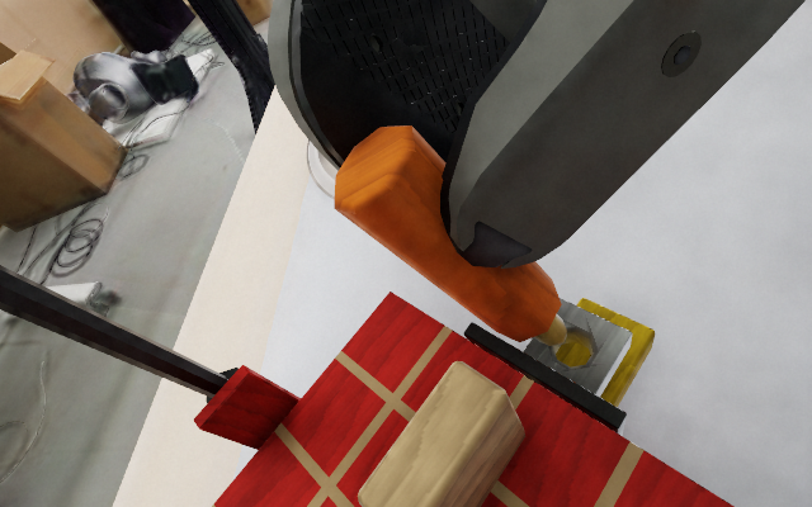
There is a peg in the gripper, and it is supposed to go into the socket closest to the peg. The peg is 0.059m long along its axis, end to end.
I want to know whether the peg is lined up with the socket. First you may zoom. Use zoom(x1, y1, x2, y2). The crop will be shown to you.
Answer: zoom(480, 260, 620, 400)
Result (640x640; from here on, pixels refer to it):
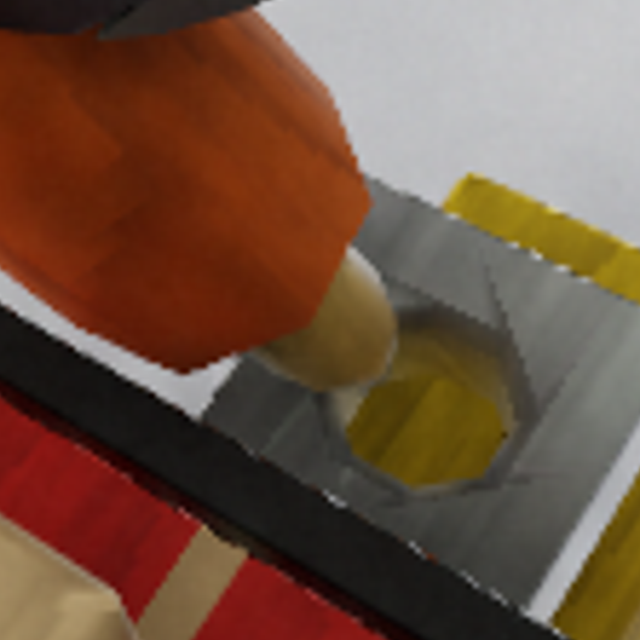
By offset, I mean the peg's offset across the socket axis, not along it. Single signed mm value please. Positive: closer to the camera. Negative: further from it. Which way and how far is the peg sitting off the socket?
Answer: -1.7
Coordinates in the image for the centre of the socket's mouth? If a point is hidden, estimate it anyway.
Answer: x=422, y=397
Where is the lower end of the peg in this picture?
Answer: x=359, y=354
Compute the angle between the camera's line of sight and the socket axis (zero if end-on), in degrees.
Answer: 23
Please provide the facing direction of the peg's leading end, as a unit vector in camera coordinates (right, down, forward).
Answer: [0.62, 0.49, 0.62]
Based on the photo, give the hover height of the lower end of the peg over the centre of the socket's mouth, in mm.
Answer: 1.2
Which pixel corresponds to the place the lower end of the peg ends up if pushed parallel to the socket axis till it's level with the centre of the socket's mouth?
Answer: x=360, y=364
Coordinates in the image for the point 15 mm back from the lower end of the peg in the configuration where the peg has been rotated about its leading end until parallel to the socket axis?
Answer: x=336, y=199
